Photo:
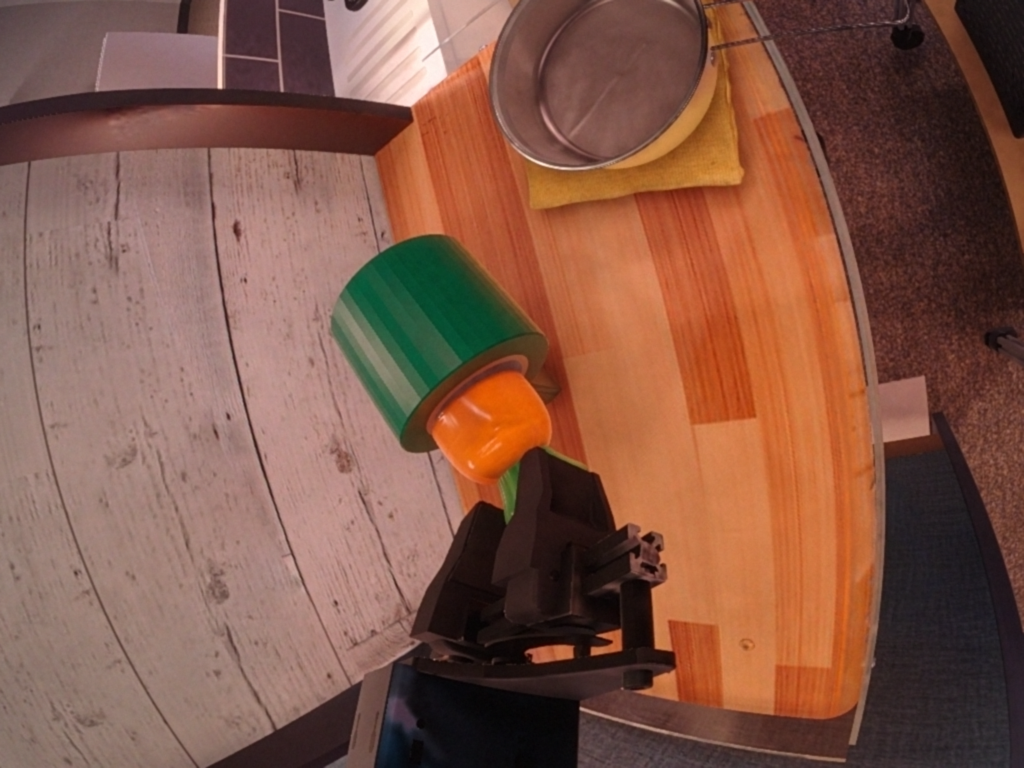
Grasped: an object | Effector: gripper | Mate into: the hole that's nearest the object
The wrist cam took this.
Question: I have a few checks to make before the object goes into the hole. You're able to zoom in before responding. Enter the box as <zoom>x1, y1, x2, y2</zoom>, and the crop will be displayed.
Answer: <zoom>400, 310, 580, 490</zoom>
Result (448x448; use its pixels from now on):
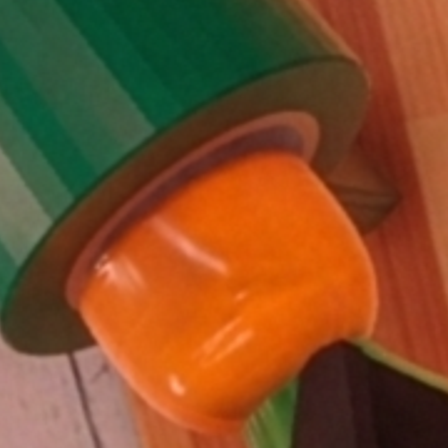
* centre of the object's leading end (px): x=192, y=241
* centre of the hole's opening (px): x=195, y=219
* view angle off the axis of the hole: 71 degrees
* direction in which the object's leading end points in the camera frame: [-0.58, -0.73, 0.35]
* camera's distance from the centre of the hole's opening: 16.5 cm
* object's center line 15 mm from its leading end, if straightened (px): x=256, y=325
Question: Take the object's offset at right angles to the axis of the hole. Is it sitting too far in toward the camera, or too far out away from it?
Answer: Too far in toward the camera
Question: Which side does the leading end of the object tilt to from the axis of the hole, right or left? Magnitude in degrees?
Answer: 1 degree right
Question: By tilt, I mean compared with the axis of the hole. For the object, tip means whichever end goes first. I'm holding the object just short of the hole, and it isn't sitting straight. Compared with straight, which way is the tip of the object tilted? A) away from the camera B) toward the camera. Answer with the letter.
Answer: A
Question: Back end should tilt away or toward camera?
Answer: away
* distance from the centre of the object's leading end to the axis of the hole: 3.5 mm
